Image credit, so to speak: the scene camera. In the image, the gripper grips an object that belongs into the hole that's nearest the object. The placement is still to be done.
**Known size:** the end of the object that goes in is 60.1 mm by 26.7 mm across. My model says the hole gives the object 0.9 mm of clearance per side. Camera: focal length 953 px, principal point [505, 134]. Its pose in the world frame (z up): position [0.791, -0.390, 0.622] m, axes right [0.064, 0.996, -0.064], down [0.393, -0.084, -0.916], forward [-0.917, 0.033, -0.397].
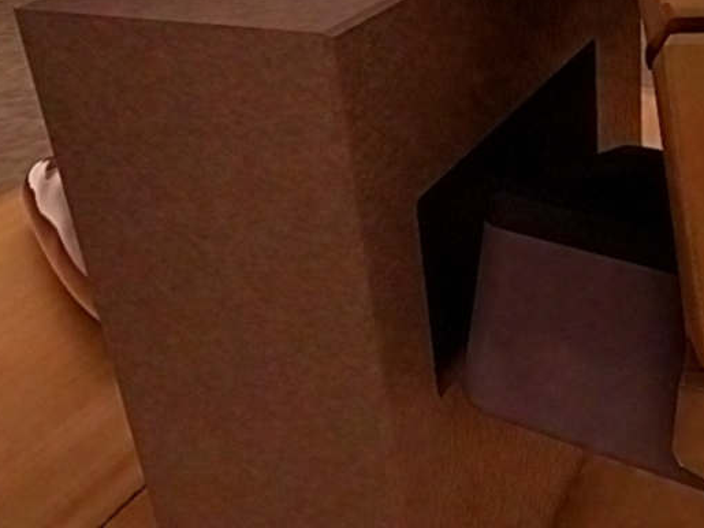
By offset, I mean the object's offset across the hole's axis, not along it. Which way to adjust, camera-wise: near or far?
Near.
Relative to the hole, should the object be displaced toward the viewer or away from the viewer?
Toward the viewer
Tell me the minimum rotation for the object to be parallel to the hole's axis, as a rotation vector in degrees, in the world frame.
[4, -2, 1]
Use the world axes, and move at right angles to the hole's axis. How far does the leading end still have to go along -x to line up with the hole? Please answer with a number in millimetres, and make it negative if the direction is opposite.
2.2
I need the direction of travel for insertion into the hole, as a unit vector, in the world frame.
[-0.47, -0.88, 0.00]
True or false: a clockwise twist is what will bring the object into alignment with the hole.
False
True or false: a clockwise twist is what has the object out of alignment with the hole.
True
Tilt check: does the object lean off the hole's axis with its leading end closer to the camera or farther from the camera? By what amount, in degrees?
1.5° closer
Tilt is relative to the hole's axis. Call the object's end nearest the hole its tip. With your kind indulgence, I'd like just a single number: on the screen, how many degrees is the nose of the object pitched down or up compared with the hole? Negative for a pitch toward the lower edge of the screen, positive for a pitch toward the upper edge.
+4.4°
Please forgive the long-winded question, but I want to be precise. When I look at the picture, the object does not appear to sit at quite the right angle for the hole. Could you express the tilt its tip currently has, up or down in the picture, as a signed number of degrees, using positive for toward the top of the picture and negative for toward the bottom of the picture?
+4.4°
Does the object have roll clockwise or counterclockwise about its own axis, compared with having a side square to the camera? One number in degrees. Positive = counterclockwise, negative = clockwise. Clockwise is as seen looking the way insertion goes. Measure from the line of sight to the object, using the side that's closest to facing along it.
16.1
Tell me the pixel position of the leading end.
[550, 249]
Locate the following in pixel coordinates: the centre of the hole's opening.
[527, 193]
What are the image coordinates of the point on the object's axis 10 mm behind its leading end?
[615, 266]
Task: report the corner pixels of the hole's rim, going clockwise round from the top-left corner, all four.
[415, 201], [594, 37], [599, 188], [438, 401]
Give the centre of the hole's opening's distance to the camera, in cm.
14.0 cm
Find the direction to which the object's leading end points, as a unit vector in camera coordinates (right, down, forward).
[-0.91, -0.19, 0.38]
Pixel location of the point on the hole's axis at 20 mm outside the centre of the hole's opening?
[660, 212]
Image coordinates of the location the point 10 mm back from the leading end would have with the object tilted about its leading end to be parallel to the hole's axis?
[615, 261]
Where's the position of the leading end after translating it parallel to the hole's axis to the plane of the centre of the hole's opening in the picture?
[524, 245]
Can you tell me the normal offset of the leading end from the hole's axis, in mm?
7.8
